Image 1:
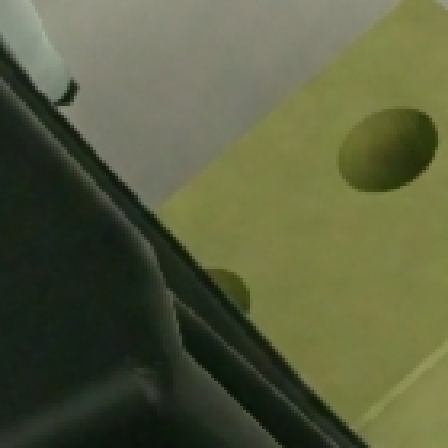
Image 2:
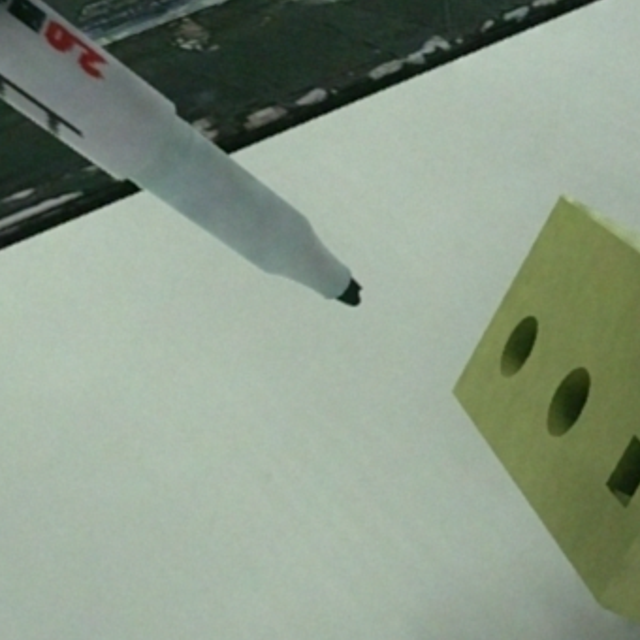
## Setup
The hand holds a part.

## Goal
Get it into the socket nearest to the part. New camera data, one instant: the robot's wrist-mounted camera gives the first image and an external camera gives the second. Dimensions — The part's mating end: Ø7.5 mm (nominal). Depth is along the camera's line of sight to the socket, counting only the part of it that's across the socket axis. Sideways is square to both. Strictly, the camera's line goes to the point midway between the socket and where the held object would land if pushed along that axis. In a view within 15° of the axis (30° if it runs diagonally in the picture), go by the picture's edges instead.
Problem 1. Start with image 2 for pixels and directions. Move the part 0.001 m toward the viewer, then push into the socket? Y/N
No. Swing the part's back end 10 deg toward the bottom of the picture and 14 deg away from the viewer, pivoting on its leading end. Then make that move, and push it straight in.
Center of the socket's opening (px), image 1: (199, 312)
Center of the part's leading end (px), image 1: (67, 98)
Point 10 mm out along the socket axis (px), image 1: (153, 245)
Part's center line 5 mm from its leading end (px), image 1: (38, 75)
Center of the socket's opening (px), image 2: (568, 401)
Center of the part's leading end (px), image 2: (361, 301)
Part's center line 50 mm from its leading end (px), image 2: (18, 47)
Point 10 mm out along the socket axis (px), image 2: (499, 369)
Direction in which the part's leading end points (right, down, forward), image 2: [0.69, 0.53, 0.50]
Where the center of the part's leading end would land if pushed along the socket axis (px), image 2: (567, 398)
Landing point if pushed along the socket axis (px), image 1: (206, 308)
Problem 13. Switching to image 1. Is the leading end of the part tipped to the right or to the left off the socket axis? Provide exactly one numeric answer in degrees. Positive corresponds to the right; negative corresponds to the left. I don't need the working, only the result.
10
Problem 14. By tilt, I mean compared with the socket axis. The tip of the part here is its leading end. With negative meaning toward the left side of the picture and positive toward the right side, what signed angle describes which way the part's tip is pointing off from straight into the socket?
+10°
